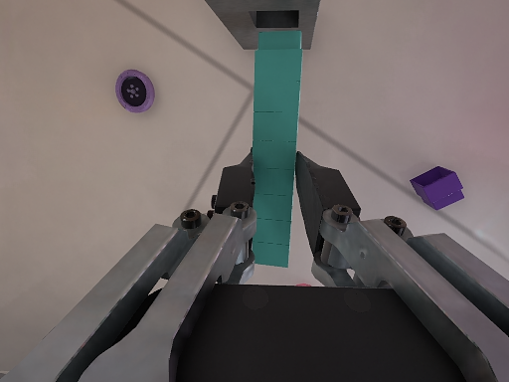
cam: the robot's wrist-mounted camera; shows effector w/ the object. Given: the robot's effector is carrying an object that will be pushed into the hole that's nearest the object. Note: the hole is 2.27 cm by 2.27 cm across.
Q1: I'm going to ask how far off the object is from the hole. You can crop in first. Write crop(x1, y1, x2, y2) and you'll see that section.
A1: crop(170, 0, 420, 250)
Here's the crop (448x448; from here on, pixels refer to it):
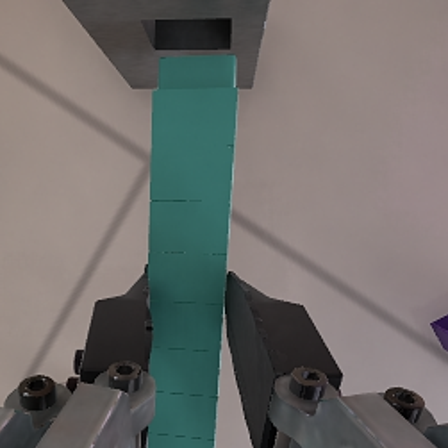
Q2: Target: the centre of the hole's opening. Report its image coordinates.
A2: (188,35)
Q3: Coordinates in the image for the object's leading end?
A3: (199,68)
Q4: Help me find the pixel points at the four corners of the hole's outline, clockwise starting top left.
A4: (140,20), (231,18), (231,49), (154,50)
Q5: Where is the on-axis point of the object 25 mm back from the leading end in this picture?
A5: (194,171)
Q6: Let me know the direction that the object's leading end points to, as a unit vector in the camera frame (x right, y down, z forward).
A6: [0.03, -0.97, -0.24]
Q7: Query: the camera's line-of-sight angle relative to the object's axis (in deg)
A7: 72°
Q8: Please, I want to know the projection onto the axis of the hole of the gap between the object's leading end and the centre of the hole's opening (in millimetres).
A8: 10 mm
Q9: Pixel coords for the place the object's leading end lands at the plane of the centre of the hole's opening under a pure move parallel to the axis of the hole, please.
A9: (202,23)
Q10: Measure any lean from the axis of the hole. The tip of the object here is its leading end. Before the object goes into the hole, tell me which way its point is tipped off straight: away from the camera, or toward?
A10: Away
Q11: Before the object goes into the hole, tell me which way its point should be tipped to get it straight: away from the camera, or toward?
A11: Toward
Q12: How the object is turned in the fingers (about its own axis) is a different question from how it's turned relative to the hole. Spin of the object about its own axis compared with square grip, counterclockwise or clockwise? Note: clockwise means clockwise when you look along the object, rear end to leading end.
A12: counterclockwise
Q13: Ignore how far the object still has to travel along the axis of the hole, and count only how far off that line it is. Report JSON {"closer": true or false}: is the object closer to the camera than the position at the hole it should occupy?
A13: {"closer": true}
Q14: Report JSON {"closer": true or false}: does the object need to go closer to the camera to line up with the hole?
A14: {"closer": false}
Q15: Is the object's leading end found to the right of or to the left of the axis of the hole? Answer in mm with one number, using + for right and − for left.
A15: 3
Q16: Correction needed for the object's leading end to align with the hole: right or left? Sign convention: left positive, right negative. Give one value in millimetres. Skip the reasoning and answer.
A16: 3
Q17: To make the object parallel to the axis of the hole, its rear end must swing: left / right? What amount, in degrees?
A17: left, 1°
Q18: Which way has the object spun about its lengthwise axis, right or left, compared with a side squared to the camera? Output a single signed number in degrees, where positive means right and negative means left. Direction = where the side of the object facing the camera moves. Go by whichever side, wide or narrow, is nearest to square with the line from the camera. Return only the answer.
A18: -6
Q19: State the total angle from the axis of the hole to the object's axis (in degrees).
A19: 3°
